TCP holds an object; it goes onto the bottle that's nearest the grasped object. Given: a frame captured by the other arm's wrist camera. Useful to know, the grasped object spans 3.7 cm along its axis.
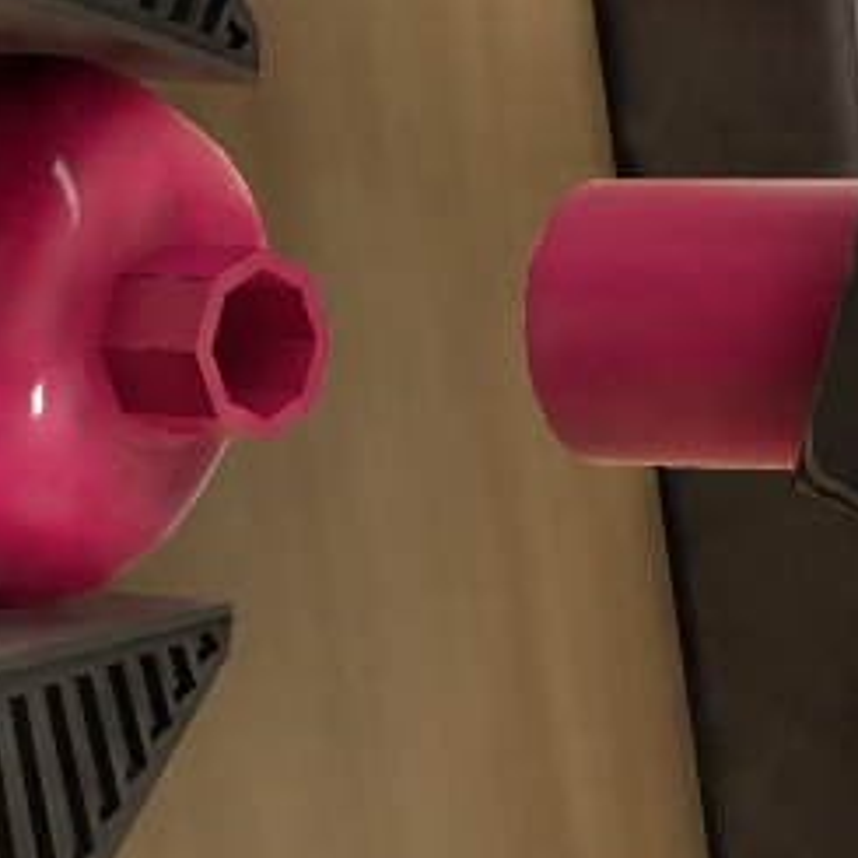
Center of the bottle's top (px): x=265, y=344
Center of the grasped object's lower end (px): x=592, y=323
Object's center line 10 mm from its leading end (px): x=735, y=325
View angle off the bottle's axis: 49°
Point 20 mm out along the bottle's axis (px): x=502, y=358
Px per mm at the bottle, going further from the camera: 9.8
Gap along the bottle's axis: 31.1 mm
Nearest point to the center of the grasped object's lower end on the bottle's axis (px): x=643, y=366
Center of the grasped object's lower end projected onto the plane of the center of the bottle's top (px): x=205, y=303
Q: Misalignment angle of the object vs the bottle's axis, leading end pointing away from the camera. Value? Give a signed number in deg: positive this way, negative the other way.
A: -5
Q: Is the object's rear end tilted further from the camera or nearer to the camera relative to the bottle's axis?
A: Further
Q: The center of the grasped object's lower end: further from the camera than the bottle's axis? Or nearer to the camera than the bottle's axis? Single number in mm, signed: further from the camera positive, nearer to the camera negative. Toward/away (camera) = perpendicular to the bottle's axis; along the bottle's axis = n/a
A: -6.1
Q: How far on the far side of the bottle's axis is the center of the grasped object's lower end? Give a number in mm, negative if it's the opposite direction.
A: -6.1
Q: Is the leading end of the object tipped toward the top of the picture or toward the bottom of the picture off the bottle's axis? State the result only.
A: Down
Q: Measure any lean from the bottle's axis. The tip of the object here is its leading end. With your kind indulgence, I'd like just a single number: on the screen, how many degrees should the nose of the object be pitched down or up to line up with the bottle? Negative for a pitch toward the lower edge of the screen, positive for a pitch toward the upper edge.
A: +2°
